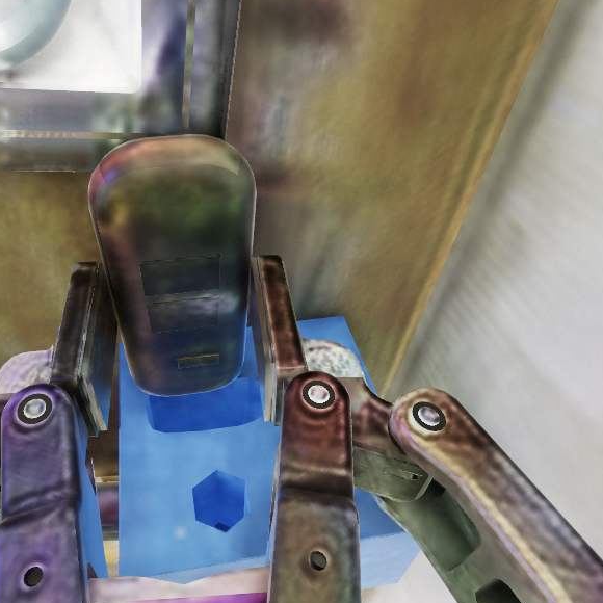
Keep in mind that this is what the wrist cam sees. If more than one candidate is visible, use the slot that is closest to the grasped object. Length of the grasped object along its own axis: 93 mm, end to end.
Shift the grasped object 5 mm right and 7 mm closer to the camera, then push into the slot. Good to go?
Not yet. Tilt the grasped object's back end 6.1° farther from the camera, pivoting on its leading end. Then make that move, and push it straight in.
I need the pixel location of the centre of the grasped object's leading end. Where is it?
[189, 383]
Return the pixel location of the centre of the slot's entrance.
[207, 405]
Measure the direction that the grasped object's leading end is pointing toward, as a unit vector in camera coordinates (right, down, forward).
[-0.01, 0.66, 0.75]
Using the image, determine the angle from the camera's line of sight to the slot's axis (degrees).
33.0°
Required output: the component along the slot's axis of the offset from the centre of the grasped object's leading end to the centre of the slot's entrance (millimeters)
3 mm
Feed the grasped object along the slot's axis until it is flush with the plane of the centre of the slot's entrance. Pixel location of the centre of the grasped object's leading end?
[189, 388]
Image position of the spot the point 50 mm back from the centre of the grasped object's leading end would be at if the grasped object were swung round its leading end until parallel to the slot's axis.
[178, 272]
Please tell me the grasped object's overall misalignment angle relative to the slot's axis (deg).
6.1°
